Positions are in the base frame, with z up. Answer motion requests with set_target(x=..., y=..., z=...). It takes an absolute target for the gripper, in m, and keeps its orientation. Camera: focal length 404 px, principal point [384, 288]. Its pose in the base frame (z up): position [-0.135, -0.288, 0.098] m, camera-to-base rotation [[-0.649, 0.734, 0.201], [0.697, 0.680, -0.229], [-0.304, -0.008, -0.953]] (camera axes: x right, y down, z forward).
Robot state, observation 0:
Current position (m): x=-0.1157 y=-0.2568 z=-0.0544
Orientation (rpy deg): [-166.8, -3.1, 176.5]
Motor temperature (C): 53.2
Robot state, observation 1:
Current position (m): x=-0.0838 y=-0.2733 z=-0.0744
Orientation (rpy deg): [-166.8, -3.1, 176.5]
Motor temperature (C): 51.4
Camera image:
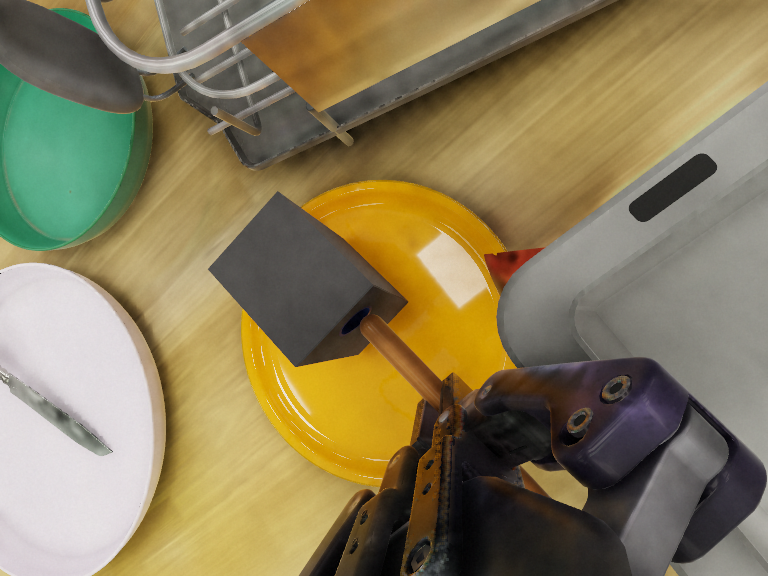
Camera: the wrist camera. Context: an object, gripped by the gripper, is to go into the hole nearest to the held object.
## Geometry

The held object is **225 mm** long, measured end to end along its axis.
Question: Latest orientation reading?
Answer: [-166.8, -3.1, 176.5]
